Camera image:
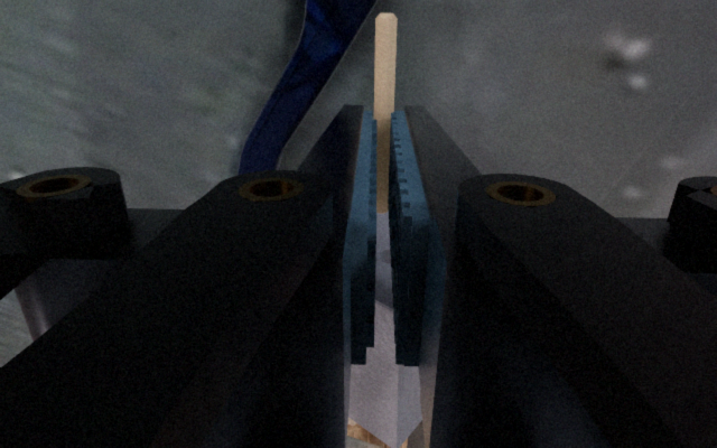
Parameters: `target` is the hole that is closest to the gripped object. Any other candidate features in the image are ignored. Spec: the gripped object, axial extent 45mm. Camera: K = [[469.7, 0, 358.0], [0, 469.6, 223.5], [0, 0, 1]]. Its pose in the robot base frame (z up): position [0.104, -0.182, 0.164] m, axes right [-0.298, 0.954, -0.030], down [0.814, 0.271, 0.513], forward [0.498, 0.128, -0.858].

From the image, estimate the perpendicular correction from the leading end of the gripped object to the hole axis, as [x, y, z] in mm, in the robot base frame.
[-0.9, 2.6, 0.0]
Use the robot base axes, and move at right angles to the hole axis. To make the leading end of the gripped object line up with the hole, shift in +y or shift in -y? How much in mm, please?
3 mm +y
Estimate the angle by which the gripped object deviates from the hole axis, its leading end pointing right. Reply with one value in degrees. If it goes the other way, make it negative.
-1.4
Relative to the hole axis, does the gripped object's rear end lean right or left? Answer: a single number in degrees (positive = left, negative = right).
-1.4
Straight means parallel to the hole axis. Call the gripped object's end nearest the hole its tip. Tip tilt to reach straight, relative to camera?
4.8° away from the camera.
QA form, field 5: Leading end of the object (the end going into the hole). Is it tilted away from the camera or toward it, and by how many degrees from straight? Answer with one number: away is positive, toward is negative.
-4.8°
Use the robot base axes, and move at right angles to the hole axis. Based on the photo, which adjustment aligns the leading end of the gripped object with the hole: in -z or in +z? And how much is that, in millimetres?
0 mm
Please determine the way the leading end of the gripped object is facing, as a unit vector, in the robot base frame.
[0.95, 0.30, 0.08]
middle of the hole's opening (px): (391, 256)
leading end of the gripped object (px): (381, 211)
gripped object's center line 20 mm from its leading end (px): (383, 131)
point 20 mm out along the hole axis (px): (392, 187)
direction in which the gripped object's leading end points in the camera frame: [0.00, 0.90, 0.44]
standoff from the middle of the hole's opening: 14 mm
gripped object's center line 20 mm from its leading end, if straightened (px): (381, 133)
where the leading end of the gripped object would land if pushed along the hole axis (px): (381, 256)
